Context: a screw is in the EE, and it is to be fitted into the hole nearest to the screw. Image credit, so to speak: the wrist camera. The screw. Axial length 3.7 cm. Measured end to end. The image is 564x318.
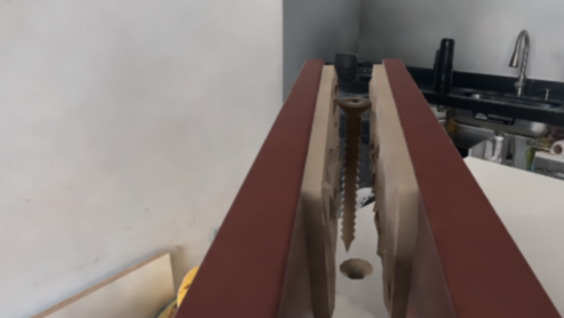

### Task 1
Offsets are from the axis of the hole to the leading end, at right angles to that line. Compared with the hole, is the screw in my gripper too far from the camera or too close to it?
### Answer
It's too far from the camera.
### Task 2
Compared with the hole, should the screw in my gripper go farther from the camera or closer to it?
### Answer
It should go closer to the camera.
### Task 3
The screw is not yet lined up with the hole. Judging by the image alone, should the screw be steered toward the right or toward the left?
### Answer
Toward the right
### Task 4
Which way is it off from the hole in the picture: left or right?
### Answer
Left
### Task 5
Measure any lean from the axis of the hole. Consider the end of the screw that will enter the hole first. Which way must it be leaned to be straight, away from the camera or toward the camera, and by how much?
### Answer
Toward the camera, 6°
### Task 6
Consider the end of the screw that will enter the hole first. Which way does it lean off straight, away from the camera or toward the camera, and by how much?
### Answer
Away from the camera, 6°
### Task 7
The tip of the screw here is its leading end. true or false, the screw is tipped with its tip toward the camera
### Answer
false
